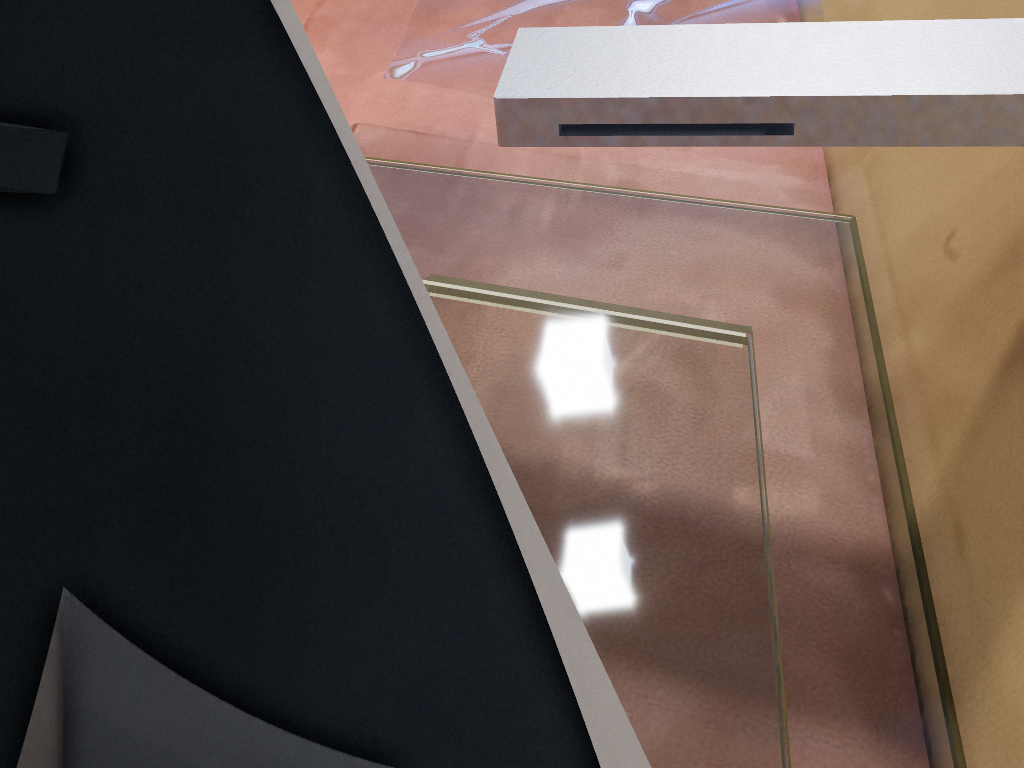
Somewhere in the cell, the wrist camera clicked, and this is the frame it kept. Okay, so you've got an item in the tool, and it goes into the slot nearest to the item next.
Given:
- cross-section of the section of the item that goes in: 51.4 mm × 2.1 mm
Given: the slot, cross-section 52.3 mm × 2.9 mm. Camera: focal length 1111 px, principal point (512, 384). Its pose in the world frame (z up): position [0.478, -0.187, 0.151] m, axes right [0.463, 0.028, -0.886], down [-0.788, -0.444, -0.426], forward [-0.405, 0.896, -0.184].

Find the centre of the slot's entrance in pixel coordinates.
(674, 129)
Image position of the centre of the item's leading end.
(587, 302)
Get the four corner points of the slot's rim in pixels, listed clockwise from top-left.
(558, 124), (794, 123), (793, 135), (559, 136)
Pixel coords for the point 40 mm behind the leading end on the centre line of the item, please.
(566, 489)
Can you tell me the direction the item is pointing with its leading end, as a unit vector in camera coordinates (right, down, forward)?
[0.12, -0.65, 0.75]
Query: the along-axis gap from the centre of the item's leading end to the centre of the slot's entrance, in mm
91.4 mm
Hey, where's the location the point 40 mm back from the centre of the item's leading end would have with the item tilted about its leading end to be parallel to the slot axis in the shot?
(555, 487)
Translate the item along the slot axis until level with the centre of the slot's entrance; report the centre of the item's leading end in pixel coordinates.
(629, 55)
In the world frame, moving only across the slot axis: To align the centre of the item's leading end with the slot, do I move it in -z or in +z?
-z
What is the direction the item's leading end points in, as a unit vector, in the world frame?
[0.26, 0.97, 0.03]
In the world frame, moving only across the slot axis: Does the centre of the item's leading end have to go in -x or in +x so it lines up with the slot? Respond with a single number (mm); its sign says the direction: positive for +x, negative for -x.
-9.7
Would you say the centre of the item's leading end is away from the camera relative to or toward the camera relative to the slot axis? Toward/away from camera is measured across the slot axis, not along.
Toward
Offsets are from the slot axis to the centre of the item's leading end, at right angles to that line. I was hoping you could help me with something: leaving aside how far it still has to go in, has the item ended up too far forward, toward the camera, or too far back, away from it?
forward
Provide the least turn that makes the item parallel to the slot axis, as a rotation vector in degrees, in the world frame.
[-2, 0, -1]
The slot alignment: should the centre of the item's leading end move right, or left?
Right
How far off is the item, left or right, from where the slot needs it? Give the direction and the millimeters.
11.7 mm left
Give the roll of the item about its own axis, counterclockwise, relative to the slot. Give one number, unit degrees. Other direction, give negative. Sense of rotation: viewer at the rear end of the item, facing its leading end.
-10.4
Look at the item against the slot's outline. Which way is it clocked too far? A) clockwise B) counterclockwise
A
